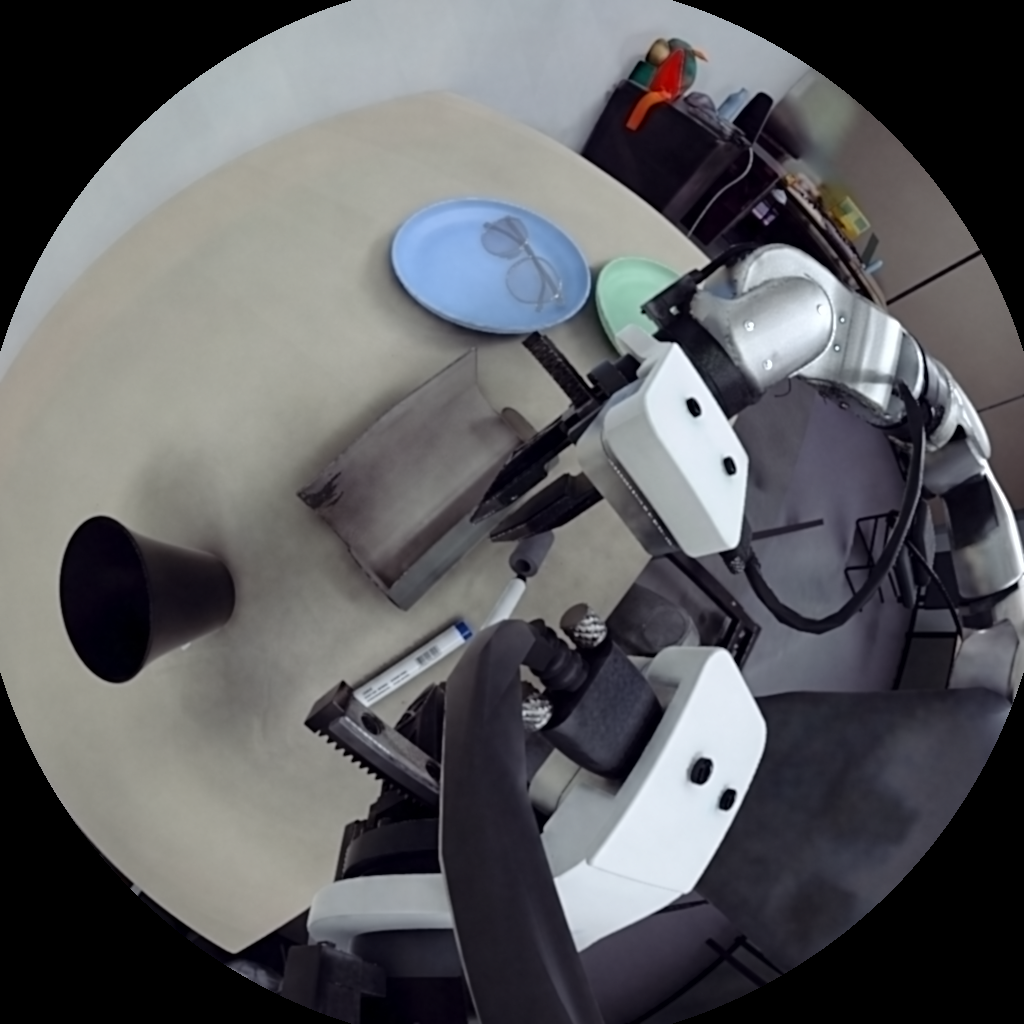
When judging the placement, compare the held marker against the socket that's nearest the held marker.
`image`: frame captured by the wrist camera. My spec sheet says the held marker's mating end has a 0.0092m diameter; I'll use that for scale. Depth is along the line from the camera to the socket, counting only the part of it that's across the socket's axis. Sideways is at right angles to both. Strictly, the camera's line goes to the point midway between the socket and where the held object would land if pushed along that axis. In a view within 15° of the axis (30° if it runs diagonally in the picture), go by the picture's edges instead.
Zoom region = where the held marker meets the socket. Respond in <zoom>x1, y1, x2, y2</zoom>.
<zoom>470, 520, 570, 620</zoom>
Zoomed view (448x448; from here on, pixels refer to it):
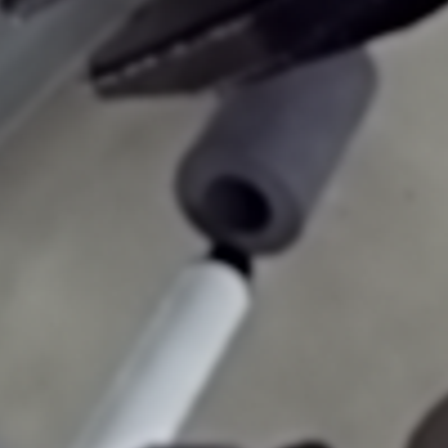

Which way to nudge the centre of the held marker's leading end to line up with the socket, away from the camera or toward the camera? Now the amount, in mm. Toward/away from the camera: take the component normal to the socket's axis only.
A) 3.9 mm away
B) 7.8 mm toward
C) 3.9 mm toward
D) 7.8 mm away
C

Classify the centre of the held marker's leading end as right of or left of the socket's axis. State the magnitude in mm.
right, 3.2 mm

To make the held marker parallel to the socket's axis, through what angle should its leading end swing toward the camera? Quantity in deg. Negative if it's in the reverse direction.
0

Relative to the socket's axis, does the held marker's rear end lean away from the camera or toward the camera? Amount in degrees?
0°

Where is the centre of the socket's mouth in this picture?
(237, 205)

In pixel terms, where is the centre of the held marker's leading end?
(231, 262)

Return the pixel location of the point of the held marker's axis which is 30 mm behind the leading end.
(136, 419)

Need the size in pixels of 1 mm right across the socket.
7.5

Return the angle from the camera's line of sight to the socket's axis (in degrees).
47°

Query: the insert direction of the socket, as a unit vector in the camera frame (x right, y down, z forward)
[0.40, -0.52, 0.76]

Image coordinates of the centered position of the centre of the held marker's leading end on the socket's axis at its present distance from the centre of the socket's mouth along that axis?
(220, 232)

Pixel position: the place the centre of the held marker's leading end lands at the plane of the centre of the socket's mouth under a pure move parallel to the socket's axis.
(247, 233)
